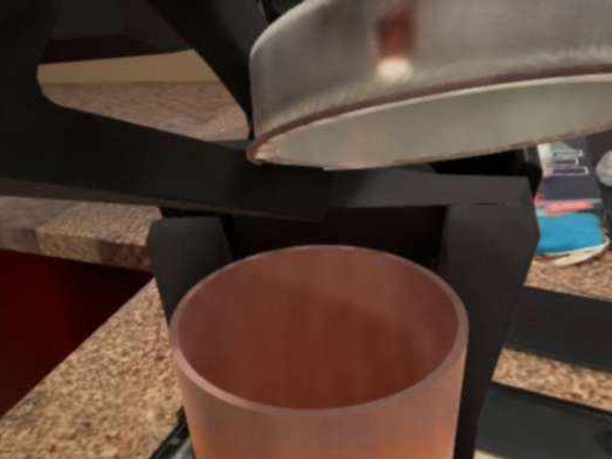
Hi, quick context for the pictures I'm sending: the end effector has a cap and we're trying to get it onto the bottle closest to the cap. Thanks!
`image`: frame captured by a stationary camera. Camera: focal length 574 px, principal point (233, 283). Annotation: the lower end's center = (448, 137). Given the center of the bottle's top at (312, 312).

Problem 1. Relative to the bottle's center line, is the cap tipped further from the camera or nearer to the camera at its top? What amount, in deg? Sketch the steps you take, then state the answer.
If it were straight, the cap would be seen about 72° from end-on
It's seen about 98° from end-on
Its top leans 98 - 72 = 26° further from the camera, so its lower end points nearer to the camera
=> Further, 26°

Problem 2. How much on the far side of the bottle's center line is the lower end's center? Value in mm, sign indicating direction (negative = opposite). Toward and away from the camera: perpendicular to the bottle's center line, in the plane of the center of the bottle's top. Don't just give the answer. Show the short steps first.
Lower end at (448, 137), bottle at (312, 312)
Gap along the axis ≈ 27.7 mm
Pushed straight on, it lands at (435, 296)
Its miss has a component of 18.8 px further from the camera
Scale that way ≈ 3.24 px/mm
Offset = 18.8 / 3.24 = 5.8 mm
=> 5.8

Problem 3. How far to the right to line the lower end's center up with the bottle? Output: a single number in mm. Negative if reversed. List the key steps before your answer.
Lower end at (448, 137), bottle at (312, 312)
Gap along the axis ≈ 27.7 mm
Pushed straight on, it lands at (435, 296)
Its miss has a component of 123.2 px to the right
Scale that way ≈ 6.02 px/mm
Offset = 123.2 / 6.02 = 20.5 mm
=> -20.5

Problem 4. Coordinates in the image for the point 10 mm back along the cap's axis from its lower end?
(443, 67)

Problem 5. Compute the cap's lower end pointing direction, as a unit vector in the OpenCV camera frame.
[0.09, 0.99, 0.06]

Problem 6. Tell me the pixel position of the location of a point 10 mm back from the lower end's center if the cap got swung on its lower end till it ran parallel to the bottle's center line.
(453, 65)
